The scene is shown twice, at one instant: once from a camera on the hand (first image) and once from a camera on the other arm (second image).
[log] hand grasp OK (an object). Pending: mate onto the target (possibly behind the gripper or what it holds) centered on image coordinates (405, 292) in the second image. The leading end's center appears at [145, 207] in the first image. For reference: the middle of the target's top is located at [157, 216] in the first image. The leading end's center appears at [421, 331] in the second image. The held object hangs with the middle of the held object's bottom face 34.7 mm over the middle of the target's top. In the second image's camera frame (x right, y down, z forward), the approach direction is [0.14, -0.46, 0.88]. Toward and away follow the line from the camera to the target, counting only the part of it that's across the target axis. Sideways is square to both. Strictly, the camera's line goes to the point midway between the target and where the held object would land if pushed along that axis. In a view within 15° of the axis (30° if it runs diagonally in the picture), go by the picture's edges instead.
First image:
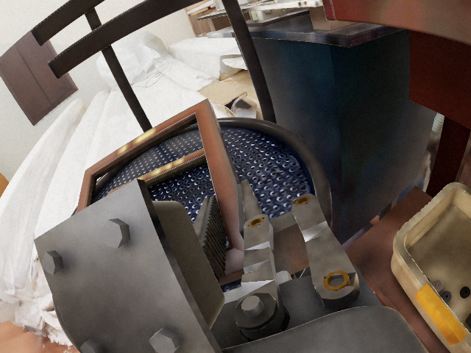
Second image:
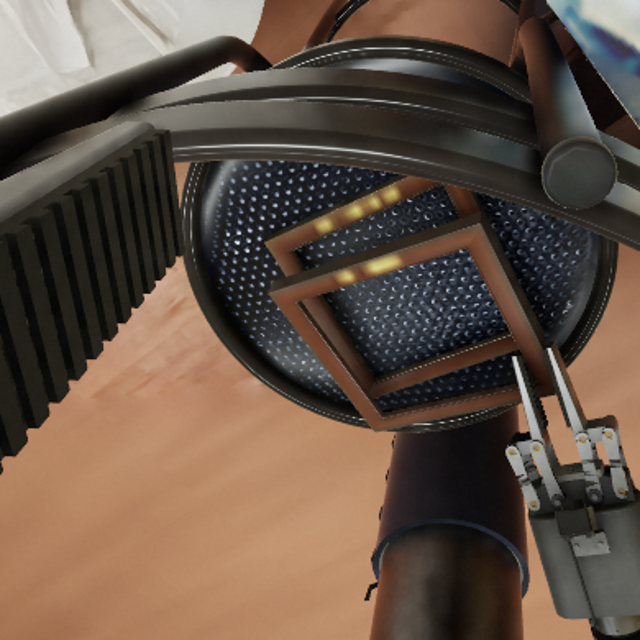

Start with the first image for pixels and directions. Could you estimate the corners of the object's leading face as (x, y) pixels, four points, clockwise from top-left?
[92, 176], [213, 107], [270, 267], [80, 321]
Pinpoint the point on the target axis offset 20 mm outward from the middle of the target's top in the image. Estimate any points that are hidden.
[147, 204]
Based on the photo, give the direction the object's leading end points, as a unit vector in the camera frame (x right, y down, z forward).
[0.36, 0.56, 0.75]
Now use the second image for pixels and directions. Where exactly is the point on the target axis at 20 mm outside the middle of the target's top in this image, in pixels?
[402, 304]
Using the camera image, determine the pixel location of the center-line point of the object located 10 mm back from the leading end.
[420, 340]
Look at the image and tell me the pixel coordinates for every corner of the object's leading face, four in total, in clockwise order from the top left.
[272, 281], [481, 210], [563, 379], [376, 420]
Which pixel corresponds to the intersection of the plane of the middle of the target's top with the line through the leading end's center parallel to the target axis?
[424, 309]
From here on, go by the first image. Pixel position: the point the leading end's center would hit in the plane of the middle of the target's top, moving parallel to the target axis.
[164, 229]
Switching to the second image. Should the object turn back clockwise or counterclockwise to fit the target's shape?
counterclockwise
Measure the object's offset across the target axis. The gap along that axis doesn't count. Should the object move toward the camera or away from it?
toward
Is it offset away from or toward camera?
Away
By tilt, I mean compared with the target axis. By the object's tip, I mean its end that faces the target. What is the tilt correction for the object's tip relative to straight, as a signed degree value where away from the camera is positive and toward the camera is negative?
+11°
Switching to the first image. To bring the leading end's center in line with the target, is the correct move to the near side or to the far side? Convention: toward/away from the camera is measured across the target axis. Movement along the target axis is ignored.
far side
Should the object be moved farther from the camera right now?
Yes
